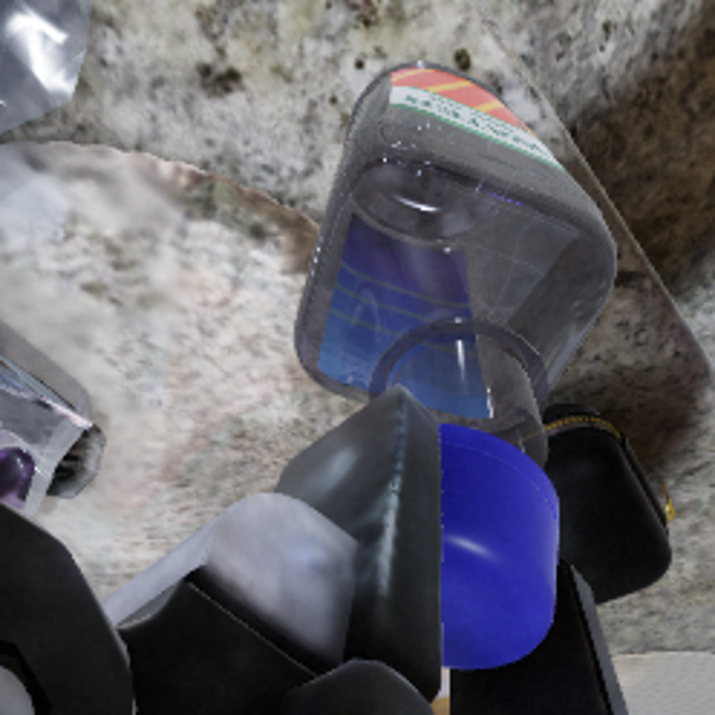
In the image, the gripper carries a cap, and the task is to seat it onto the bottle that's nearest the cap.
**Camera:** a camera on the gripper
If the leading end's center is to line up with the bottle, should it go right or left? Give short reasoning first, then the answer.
Leading end at (451, 501), bottle at (465, 458)
Gap along the axis ≈ 6.3 mm
Pushed straight on, it lands at (449, 469)
Its miss has a component of 17.0 px left
Scale that way ≈ 6.44 px/mm
Offset = 17.0 / 6.44 = 2.6 mm
Final answer: right
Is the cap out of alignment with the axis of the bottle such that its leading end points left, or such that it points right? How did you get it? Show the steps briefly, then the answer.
Leading end at (451, 501)
10 mm back along its center line: (438, 557)
If it were straight, that would be at (456, 560)
The difference has a component of 17.9 px left
At about 7.51 px/mm, that's 17.9 / 7.51 = 2.4 mm
Its tail end leans asin(2.4 / 10) = 14° that way, so its leading end points right
Final answer: right
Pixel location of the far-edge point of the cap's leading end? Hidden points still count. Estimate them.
(457, 564)
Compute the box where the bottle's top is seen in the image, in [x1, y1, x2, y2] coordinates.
[382, 394, 548, 511]
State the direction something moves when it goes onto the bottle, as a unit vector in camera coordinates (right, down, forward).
[-0.01, -0.62, 0.78]
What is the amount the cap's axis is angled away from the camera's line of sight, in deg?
50 degrees
